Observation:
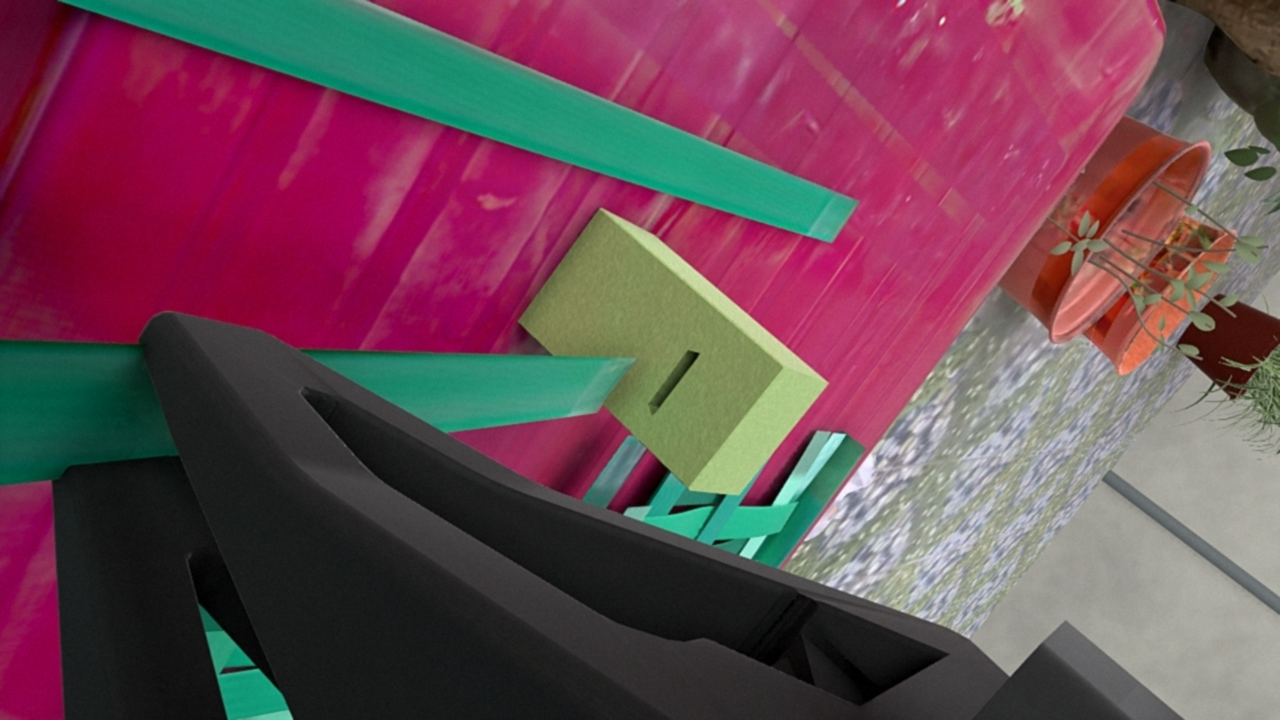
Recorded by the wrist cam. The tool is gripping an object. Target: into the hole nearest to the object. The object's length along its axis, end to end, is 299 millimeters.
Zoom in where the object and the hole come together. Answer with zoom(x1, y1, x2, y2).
zoom(380, 230, 750, 600)
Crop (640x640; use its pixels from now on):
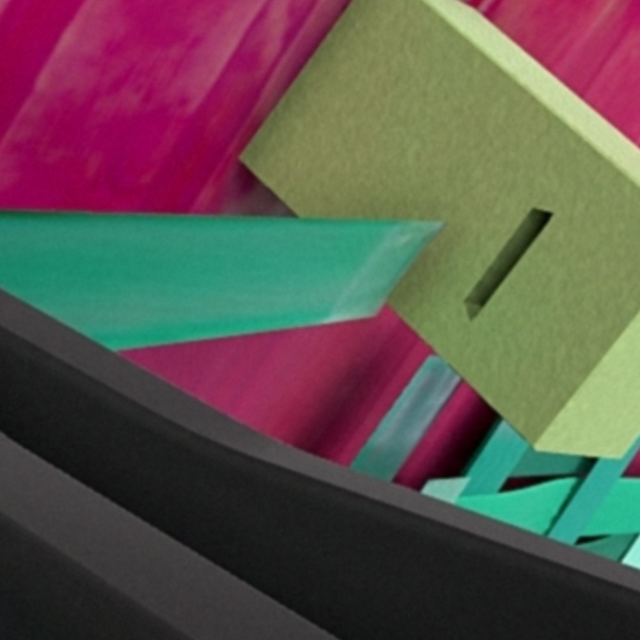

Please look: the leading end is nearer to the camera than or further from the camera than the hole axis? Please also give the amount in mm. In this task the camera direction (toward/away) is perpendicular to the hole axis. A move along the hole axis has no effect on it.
Further, 12 mm

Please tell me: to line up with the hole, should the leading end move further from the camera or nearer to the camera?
Nearer

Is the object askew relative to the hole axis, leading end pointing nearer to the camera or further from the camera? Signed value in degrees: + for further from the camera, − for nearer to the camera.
13.8

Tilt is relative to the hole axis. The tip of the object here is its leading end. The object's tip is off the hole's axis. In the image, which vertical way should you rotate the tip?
Down

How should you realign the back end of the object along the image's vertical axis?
Tilt it up
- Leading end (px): [410, 268]
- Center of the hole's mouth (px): [504, 261]
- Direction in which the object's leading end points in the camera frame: [0.28, 0.01, 0.96]
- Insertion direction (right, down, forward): [0.47, 0.14, 0.87]
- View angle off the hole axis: 27.8°
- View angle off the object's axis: 17.4°
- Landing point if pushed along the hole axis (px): [420, 270]
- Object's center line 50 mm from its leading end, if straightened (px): [176, 208]
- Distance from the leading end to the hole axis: 12 mm
